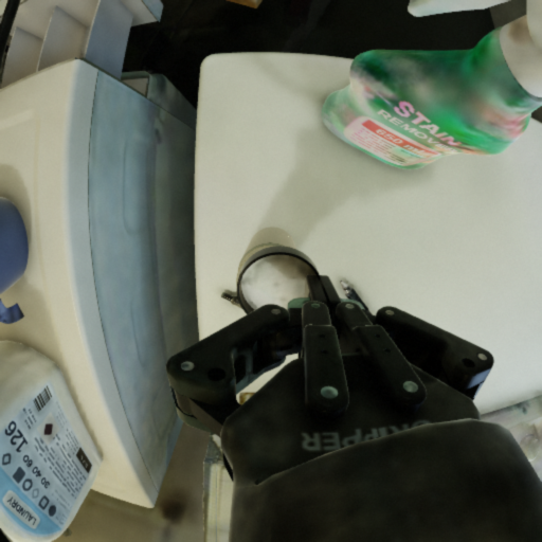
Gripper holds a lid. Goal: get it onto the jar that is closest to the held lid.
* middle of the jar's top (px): [269, 284]
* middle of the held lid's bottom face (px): [279, 283]
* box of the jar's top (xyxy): [236, 251, 303, 314]
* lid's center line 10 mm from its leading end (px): [279, 290]
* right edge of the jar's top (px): [303, 284]
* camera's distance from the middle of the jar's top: 18.1 cm
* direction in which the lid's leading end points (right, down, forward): [0.00, -0.38, 0.93]
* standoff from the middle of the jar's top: 2.8 mm
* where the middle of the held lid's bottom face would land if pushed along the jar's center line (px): [279, 281]
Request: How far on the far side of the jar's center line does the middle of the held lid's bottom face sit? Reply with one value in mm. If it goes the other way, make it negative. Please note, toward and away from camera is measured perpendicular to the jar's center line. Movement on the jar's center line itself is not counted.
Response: -1.9
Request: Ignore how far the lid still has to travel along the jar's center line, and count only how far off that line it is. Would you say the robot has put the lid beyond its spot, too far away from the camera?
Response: No
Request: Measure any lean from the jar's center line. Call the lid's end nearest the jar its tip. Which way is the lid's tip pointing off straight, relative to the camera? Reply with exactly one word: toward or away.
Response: toward
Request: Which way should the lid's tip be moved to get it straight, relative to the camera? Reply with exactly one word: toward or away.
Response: away
